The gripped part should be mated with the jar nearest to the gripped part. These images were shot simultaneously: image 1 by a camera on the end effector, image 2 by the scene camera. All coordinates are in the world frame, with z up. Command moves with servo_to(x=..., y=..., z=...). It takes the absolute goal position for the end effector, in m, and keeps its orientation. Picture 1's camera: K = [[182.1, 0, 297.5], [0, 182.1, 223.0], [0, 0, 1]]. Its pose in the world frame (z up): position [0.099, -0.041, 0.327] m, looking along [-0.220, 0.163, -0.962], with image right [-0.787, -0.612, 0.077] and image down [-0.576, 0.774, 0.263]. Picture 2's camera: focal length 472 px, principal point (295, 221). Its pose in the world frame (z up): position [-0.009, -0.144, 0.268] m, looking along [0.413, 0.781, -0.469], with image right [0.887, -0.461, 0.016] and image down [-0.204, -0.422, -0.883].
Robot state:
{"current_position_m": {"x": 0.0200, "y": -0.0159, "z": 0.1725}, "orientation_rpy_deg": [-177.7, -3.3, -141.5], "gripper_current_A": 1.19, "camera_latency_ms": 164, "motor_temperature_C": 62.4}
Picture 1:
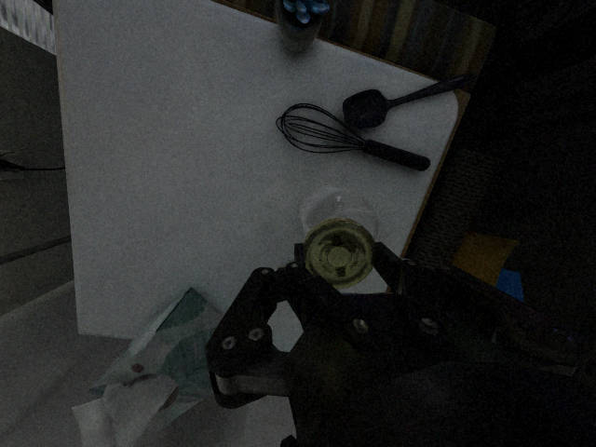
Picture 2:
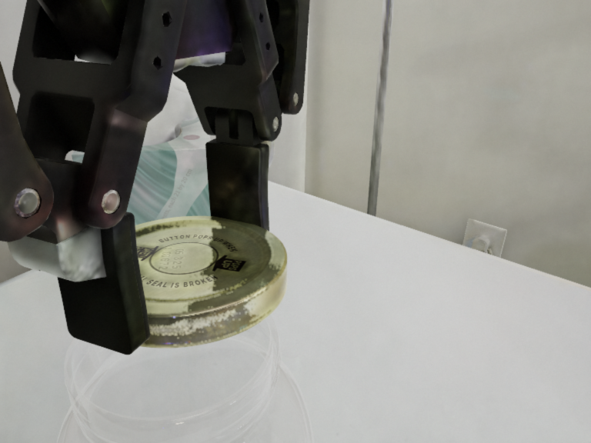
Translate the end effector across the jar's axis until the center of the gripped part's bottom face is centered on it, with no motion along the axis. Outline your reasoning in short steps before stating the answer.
Now at {"x": 0.0200, "y": -0.0159, "z": 0.1725}
Move by {"x": -0.0097, "y": -0.0189, "z": 0.0000}
x: 0.0200 - 0.0097 = 0.0103
y: -0.0159 - 0.0189 = -0.0348
z: 0.1725 + 0.0000 = 0.1725
Answer: servo_to(x=0.0103, y=-0.0348, z=0.1725)
